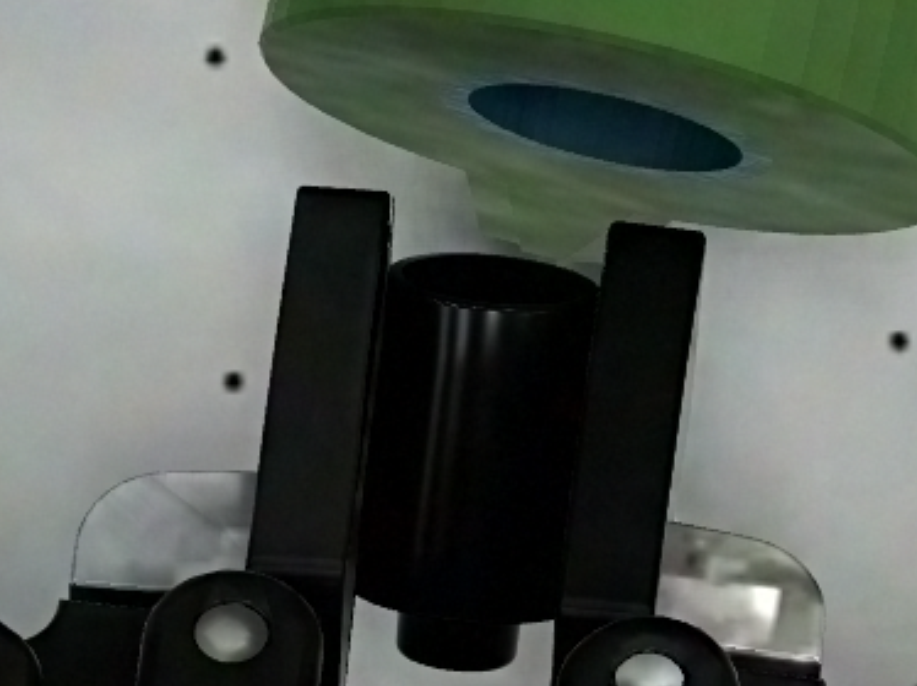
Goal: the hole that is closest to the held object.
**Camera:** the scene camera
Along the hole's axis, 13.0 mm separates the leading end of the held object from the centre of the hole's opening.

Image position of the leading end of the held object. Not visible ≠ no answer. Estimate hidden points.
(494, 280)

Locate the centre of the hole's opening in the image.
(605, 128)

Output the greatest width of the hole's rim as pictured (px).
281 px

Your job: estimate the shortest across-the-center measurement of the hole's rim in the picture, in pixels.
65 px

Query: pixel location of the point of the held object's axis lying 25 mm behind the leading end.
(459, 615)

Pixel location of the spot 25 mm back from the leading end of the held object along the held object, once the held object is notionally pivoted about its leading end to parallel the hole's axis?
(417, 617)

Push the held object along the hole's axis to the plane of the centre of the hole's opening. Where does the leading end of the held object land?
(533, 107)

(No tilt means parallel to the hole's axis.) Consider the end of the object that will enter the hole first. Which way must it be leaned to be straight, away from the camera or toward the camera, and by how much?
Away from the camera, 26°

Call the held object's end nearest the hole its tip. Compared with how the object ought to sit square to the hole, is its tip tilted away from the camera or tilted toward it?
Toward it

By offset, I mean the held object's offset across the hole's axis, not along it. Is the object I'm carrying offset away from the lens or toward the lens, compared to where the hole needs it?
It's offset toward the lens.

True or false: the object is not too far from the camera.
True

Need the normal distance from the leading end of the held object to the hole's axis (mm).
5.5 mm

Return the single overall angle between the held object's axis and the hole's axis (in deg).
27°
